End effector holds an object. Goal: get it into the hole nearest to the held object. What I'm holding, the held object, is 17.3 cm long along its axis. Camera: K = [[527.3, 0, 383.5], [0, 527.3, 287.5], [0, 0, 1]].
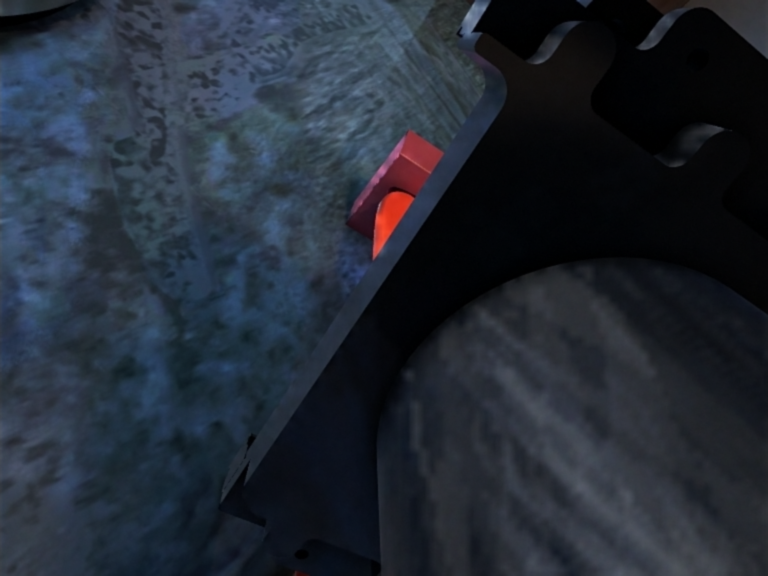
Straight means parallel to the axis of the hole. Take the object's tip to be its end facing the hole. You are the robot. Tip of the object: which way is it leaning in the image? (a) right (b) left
b

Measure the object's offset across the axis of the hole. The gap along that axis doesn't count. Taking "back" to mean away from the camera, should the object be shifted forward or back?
back

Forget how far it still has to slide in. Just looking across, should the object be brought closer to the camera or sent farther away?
farther away

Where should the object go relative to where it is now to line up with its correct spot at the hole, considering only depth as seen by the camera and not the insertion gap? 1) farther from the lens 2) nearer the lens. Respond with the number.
1

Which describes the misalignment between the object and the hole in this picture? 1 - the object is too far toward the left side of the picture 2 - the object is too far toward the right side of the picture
1

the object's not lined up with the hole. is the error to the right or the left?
to the left

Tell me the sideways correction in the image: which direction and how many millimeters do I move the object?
Right, 2 mm
